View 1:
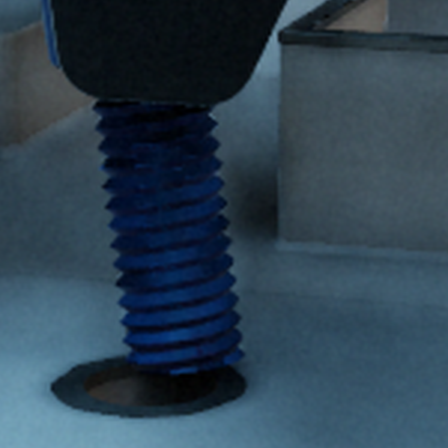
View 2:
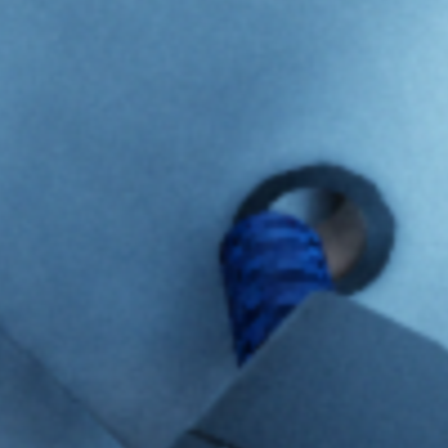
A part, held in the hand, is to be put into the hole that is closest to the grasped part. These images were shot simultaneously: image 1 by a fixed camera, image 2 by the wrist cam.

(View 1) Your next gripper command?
Swing the part's back end 6° to the right and 6° toward the viewer, pivoting on its leading end. Shift the part 2 mm to the left and 2 mm toward the viewer. Then guide it straight in.
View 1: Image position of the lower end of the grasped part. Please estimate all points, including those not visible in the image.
(186, 361)
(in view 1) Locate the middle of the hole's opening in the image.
(150, 384)
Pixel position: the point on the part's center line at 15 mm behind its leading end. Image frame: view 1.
(157, 134)
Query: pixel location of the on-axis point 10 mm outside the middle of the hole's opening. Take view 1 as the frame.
(147, 235)
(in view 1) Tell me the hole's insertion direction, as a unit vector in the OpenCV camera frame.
[-0.01, 0.92, 0.39]
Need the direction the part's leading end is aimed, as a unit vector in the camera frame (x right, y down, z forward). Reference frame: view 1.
[0.11, 0.95, 0.30]
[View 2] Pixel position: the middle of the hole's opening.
(311, 239)
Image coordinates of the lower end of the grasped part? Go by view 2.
(270, 252)
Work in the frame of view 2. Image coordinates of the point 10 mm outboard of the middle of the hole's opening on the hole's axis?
(328, 304)
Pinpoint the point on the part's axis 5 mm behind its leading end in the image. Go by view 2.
(279, 293)
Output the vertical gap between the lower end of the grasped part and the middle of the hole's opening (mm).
1 mm
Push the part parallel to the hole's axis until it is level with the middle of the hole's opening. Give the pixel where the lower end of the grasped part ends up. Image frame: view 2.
(269, 247)
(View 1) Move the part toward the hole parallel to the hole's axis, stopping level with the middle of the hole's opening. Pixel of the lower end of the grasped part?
(186, 373)
